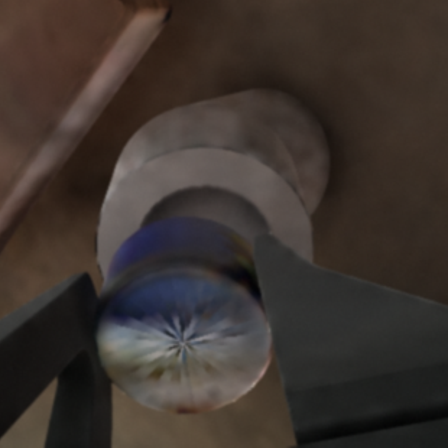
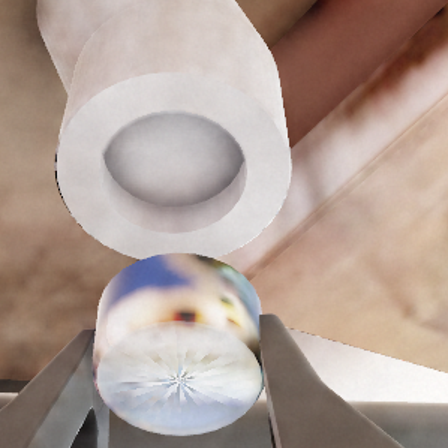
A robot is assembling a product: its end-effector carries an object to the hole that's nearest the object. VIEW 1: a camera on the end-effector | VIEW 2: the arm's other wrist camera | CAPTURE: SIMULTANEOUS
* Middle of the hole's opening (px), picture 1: x=204, y=249
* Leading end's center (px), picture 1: x=186, y=292
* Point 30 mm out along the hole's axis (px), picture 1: x=203, y=321
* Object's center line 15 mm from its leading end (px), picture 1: x=183, y=338
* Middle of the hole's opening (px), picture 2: x=172, y=174
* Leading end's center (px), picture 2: x=179, y=315
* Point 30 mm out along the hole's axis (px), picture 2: x=168, y=269
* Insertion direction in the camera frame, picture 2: [0.03, -0.56, 0.83]
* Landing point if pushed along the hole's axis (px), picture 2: x=182, y=206
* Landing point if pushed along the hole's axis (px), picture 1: x=191, y=217
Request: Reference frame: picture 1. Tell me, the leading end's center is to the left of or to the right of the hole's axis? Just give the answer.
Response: Left
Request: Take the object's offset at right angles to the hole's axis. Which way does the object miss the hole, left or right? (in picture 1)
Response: left
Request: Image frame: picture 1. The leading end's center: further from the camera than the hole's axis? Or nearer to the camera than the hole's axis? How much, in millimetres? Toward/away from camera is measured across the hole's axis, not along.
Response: Nearer, 7.9 mm
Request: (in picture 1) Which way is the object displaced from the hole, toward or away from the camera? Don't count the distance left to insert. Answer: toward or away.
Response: toward
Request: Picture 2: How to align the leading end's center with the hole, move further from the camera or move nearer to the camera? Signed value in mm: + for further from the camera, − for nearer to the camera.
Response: -8.2
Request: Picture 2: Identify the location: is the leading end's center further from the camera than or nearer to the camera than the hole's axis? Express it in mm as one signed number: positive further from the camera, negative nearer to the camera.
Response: +8.2
